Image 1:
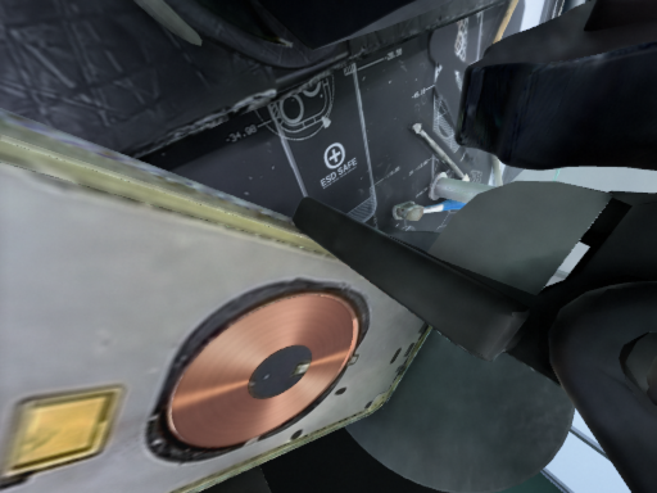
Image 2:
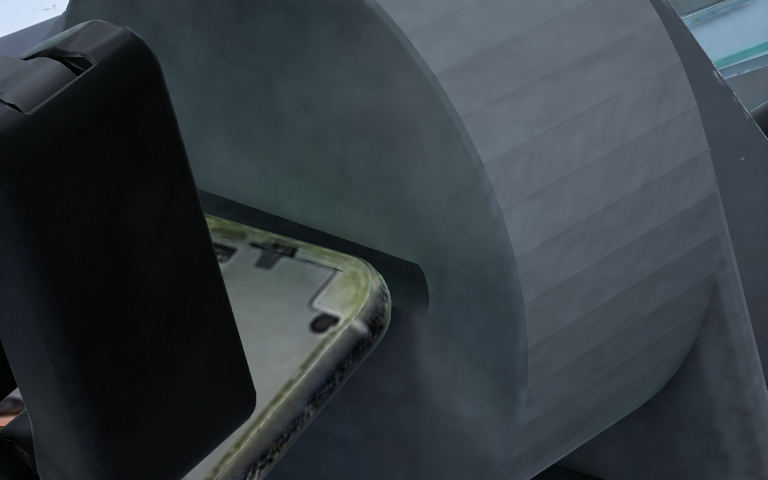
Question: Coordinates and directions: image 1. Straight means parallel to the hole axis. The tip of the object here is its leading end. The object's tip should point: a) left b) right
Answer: a

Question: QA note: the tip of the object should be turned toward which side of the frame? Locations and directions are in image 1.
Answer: Left

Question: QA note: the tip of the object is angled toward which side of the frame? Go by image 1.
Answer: Right

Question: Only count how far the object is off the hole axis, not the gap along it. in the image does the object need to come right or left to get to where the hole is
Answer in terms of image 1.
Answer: left

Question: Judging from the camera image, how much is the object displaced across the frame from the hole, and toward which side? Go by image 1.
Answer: 2 mm toward the right

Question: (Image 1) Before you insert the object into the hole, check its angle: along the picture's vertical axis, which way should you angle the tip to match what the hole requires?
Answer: Up
